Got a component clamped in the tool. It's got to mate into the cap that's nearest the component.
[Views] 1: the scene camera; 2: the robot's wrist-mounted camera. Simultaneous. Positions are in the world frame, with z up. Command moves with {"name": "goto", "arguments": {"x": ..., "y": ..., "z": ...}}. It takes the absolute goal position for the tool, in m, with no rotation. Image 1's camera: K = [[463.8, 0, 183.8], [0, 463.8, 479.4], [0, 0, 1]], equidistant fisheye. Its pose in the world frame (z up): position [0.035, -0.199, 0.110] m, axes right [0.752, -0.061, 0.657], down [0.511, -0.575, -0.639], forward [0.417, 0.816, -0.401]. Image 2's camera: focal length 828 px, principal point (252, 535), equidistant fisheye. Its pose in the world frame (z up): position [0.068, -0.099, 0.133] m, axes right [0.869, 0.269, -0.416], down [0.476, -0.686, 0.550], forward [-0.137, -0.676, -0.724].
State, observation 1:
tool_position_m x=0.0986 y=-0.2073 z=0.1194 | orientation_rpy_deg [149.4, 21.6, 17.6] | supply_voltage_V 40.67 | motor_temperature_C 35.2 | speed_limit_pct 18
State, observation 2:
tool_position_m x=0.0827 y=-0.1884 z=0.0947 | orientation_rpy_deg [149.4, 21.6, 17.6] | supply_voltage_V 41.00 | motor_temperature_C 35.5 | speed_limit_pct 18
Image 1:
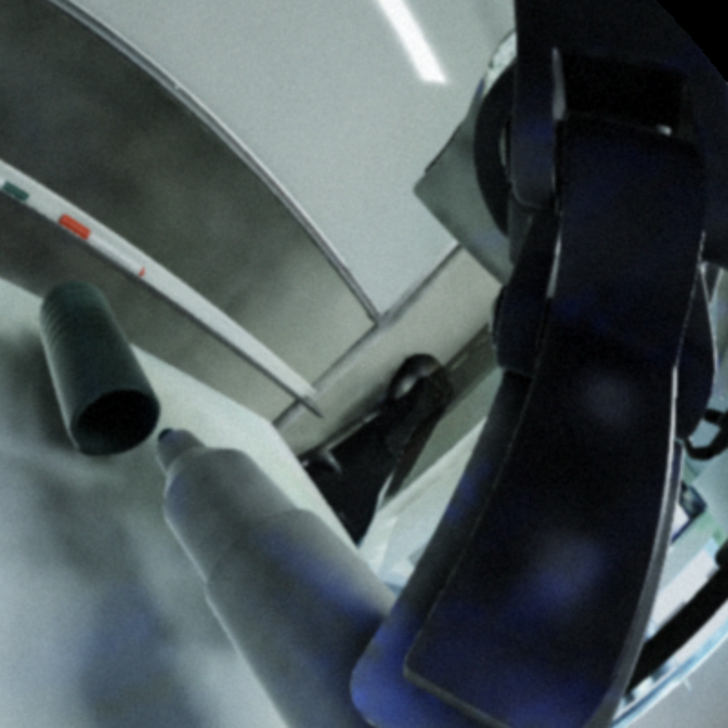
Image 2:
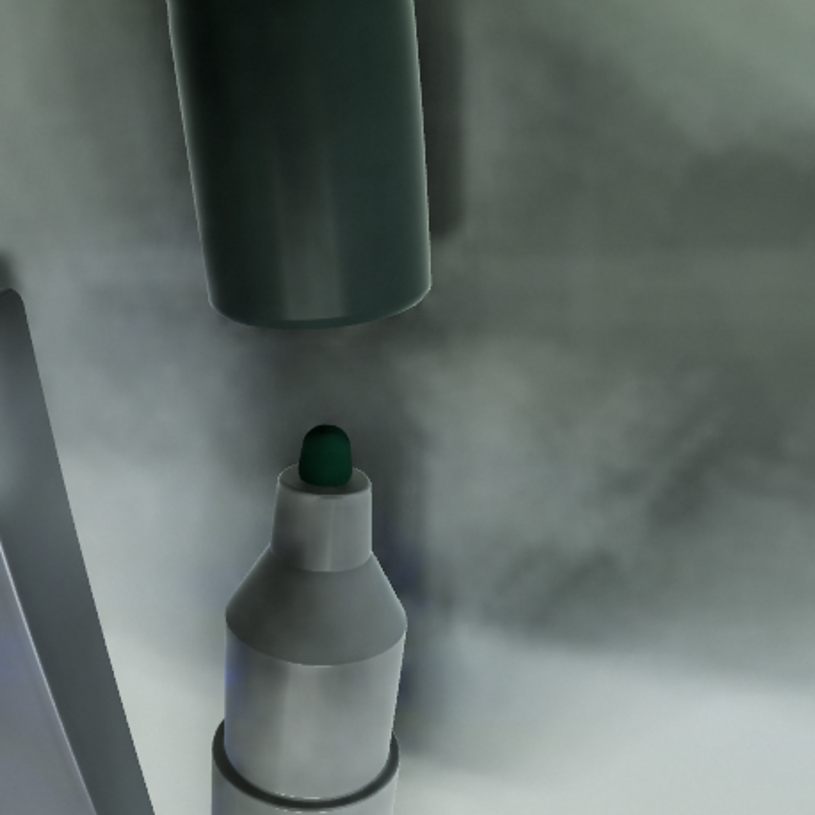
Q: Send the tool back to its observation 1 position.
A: {"name": "goto", "arguments": {"x": 0.0986, "y": -0.2073, "z": 0.1194}}
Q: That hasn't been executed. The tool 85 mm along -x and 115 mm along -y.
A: {"name": "goto", "arguments": {"x": -0.0023, "y": -0.3034, "z": 0.0947}}
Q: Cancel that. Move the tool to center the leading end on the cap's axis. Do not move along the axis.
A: {"name": "goto", "arguments": {"x": 0.0806, "y": -0.1893, "z": 0.0883}}
